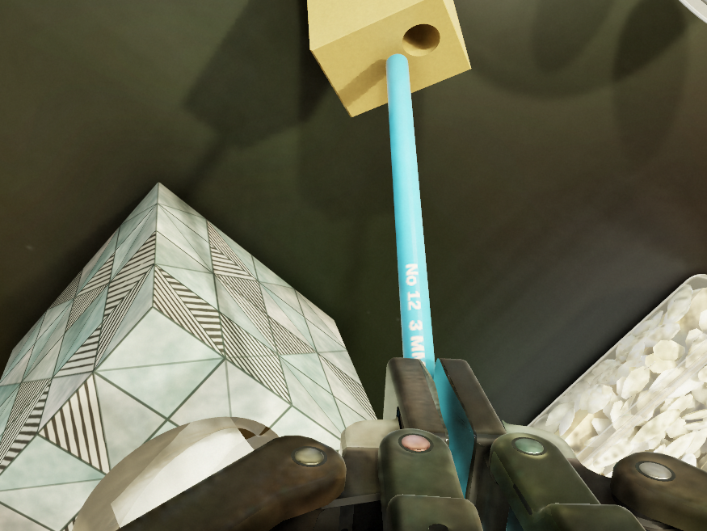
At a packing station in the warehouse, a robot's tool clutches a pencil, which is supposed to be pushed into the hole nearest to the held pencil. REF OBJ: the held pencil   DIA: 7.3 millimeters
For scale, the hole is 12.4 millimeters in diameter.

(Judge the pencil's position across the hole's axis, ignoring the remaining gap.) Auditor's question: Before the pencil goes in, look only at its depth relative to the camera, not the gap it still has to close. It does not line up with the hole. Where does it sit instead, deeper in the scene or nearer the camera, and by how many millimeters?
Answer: Deeper in the scene, 3.4 mm

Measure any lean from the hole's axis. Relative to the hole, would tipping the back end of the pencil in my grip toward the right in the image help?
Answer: Yes

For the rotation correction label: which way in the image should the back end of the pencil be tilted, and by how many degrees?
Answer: Right, 3°

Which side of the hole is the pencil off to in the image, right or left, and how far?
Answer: Left, 8.9 mm
